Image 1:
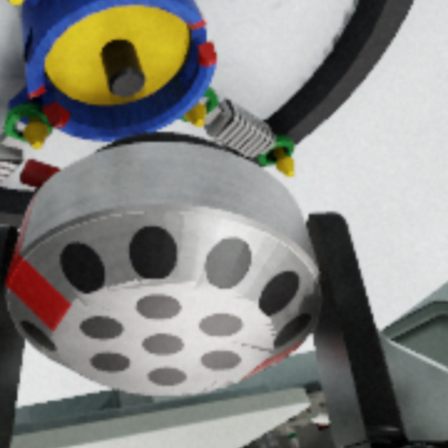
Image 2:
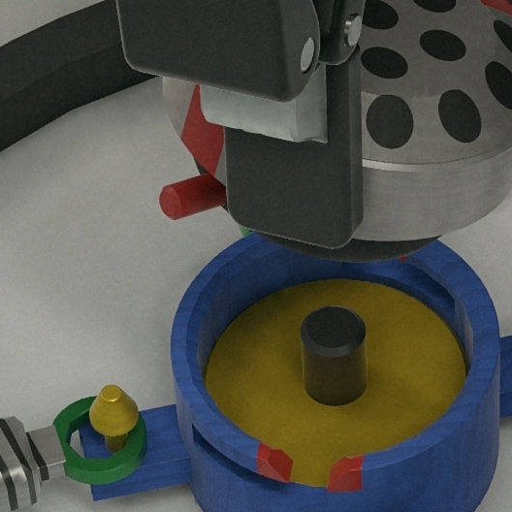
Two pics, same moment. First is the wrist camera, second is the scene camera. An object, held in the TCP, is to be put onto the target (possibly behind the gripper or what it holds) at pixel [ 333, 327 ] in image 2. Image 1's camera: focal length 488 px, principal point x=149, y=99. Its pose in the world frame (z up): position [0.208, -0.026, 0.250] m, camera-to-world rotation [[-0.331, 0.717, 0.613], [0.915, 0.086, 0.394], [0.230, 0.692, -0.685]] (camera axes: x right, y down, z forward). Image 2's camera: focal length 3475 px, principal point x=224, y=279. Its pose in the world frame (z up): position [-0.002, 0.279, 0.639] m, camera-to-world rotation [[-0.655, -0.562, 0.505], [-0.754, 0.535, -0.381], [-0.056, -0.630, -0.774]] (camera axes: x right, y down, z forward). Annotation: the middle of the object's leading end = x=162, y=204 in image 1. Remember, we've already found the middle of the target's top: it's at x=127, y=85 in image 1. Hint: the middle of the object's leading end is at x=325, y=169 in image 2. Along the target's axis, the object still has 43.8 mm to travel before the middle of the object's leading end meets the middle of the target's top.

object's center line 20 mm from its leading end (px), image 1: x=162, y=274
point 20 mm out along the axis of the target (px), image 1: x=141, y=133
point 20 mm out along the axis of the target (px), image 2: x=329, y=257
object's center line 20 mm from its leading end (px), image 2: x=353, y=82
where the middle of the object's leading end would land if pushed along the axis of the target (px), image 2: x=333, y=327
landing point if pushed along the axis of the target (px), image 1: x=127, y=85

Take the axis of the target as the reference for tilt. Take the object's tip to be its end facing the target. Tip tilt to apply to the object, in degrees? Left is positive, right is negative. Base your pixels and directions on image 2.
-16°

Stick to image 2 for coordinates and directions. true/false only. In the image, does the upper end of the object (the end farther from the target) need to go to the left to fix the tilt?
true

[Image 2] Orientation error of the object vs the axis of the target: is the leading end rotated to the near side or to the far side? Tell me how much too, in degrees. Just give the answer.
8° to the near side

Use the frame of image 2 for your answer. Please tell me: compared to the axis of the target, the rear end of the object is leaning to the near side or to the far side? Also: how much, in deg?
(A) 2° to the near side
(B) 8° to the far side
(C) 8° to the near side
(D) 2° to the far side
B

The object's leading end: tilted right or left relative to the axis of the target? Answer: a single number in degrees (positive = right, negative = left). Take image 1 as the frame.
12

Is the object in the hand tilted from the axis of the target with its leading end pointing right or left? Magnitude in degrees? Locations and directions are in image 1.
12° right
